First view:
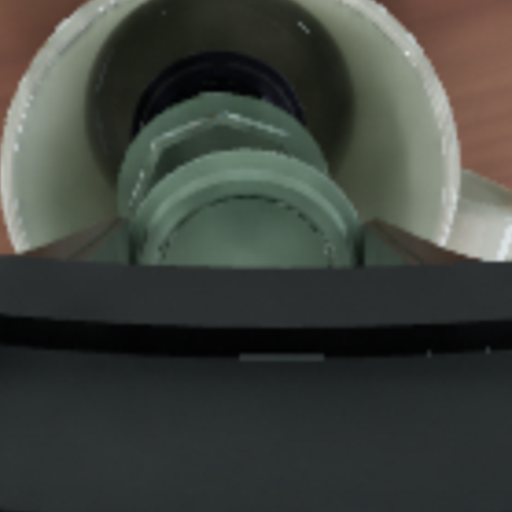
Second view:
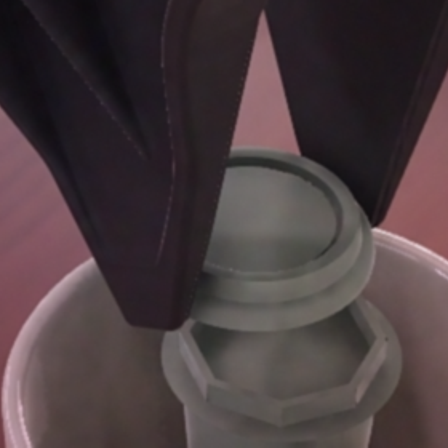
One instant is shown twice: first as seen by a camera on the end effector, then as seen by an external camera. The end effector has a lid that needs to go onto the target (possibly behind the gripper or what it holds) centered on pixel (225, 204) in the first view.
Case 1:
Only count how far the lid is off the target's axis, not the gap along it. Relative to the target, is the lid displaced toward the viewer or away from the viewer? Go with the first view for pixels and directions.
Away from the viewer
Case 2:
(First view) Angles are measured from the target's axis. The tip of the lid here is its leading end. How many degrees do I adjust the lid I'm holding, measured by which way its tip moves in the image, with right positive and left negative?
-3°
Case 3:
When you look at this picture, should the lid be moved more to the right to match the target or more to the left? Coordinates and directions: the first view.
left
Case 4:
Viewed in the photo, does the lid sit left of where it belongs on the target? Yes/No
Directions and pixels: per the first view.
No
